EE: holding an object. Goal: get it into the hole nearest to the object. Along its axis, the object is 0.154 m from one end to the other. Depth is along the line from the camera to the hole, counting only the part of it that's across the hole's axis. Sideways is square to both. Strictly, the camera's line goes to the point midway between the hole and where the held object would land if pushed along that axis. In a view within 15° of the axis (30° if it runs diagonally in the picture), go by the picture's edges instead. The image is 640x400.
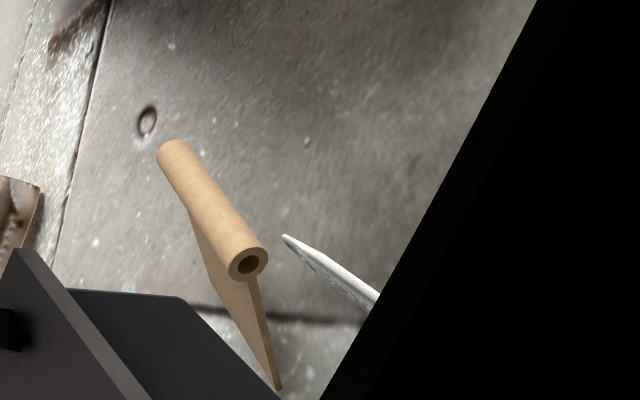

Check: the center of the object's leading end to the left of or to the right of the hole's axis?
Right
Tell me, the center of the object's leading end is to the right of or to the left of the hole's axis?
Right
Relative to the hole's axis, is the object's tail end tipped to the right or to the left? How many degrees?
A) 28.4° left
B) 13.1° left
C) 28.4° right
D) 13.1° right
D
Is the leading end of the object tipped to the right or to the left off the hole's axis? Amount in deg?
Left, 13.1°
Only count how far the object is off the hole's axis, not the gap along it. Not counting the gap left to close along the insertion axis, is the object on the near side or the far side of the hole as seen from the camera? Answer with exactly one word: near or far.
near
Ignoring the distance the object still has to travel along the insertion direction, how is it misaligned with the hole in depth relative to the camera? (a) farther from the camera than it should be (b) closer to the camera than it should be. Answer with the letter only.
b
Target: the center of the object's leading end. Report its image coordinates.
x=283, y=237
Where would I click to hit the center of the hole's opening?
x=248, y=264
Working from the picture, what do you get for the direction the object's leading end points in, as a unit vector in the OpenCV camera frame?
[-0.69, -0.44, 0.58]
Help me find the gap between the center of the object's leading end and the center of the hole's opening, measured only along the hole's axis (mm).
1.5 mm
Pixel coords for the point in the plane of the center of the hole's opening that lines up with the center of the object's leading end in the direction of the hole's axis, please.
x=280, y=233
